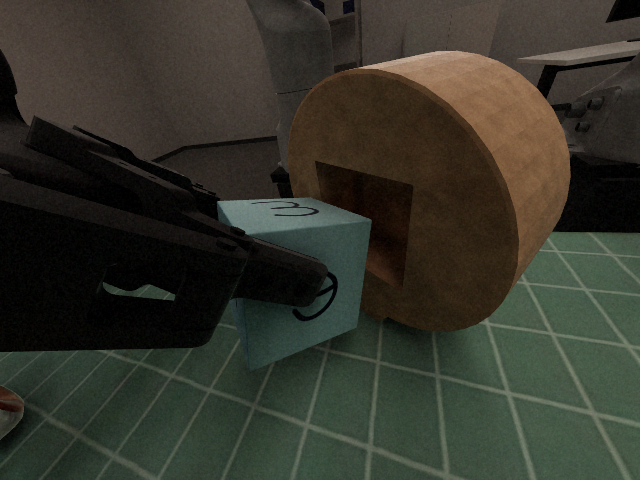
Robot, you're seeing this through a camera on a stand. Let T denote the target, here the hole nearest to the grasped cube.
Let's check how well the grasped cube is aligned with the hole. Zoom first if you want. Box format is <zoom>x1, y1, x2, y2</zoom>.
<zoom>190, 80, 510, 400</zoom>
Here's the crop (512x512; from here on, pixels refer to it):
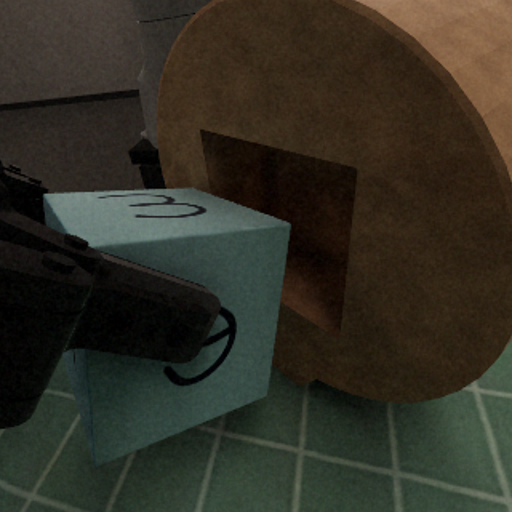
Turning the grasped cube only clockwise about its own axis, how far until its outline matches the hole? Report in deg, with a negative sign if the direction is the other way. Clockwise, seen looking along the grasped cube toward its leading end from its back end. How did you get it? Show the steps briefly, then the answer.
Across its leading end, its midline runs from (221, 349) to (232, 201)
Matched to the hole, that would run from (216, 343) to (239, 204)
So it's rolled about 8° counterclockwise
Final answer: +8
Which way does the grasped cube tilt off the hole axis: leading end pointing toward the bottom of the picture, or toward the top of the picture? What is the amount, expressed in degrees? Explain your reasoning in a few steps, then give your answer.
Leading end at (226, 281)
10 mm back along its center line: (206, 285)
If it were straight, that would be at (209, 293)
The difference has a component of 8.0 px toward the top of the picture
At about 2.38 px/mm, that's 8.0 / 2.38 = 3.4 mm
Its back end leans asin(3.4 / 10) = 20° that way, so its leading end points toward the bottom of the picture
Final answer: Down, 20 degrees
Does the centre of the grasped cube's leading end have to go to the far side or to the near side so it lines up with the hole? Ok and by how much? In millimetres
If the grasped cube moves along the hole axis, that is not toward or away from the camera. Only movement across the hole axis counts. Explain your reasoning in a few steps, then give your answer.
Leading end at (226, 281), hole at (268, 232)
Gap along the axis ≈ 15.4 mm
Pushed straight in, it lands at (252, 264)
Its miss has a component of 30.9 px to the far side
Scale that way ≈ 1.28 px/mm
Offset = 30.9 / 1.28 = 24.1 mm
Final answer: Near side, 24.1 mm
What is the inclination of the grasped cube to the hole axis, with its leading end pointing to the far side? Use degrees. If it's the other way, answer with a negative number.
+8
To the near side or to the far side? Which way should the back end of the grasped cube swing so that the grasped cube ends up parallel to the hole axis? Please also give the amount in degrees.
Far side, 8 degrees
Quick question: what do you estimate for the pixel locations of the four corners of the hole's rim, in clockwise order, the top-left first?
(199, 128), (357, 168), (339, 339), (223, 264)
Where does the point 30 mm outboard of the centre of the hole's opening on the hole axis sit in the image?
(209, 270)
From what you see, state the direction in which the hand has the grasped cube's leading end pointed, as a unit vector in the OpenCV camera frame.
[0.87, -0.13, 0.48]
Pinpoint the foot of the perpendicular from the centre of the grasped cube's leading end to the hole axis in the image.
(239, 251)
